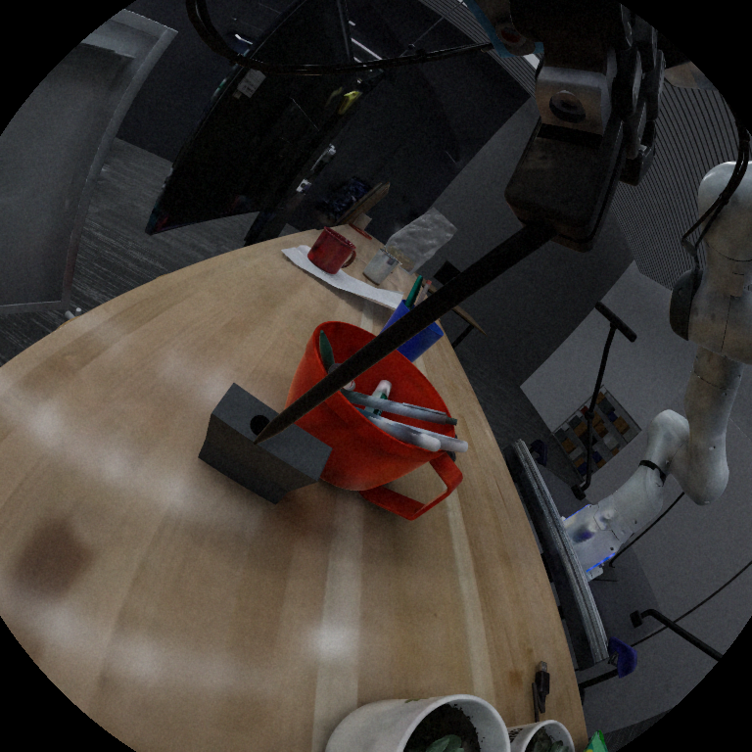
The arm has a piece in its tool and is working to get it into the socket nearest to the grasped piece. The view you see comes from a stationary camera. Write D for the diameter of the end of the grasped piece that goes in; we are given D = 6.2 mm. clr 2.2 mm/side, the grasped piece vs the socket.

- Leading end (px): x=254, y=443
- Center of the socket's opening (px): x=260, y=425
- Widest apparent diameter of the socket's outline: 22 px
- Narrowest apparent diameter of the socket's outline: 20 px
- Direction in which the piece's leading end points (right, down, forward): [-0.70, 0.48, 0.52]
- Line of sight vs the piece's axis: 33°
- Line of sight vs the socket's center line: 22°
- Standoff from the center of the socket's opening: 2.4 mm
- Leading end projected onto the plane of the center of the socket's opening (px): x=253, y=444

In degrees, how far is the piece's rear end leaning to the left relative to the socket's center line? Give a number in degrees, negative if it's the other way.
-12

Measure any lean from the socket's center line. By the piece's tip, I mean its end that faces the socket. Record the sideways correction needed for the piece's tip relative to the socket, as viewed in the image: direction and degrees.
Right, 12°

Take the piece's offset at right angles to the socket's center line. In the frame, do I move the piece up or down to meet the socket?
up

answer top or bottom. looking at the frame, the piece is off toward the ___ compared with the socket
bottom

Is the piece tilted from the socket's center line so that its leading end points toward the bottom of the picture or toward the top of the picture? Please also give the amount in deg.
Down, 9°

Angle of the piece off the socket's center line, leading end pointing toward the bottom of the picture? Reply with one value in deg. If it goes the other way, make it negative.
9
